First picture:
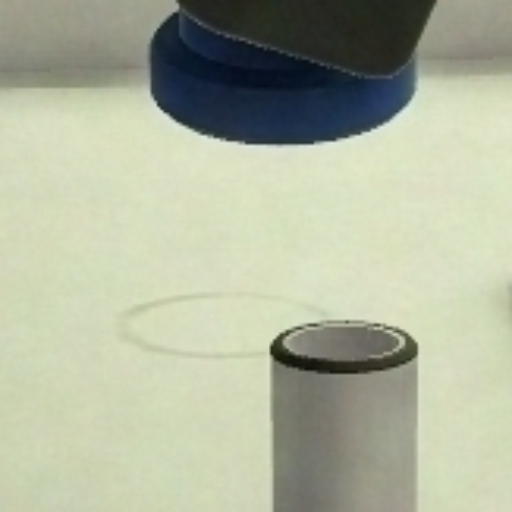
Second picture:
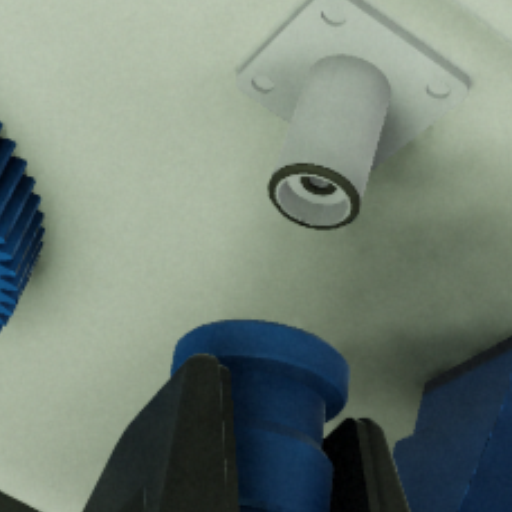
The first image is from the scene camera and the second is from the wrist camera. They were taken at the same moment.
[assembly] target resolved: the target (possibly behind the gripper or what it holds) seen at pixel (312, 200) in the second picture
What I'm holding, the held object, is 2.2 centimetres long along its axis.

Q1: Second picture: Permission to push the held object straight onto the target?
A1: No. Tilt the held object's tail end 9 degrees left and 5 degrees to the near side, pivoting on its leading end. Move the held object 3.8 mm to the near side. Then push it straight on.
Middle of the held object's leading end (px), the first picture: (283, 94)
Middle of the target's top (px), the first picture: (344, 341)
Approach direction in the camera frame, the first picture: [0.00, 0.96, 0.28]
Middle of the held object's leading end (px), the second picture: (262, 359)
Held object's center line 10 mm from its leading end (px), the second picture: (246, 469)
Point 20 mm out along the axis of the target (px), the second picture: (252, 388)
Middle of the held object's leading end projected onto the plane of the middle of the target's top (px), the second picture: (305, 226)
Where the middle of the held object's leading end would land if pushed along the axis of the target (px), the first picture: (285, 351)

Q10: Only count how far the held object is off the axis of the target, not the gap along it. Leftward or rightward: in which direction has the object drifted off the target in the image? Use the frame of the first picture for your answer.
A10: Leftward

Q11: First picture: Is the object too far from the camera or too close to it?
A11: Too close to the camera, by 1.9 mm.

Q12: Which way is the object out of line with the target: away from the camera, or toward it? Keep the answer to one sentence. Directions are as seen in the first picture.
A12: It is out of line toward the camera.
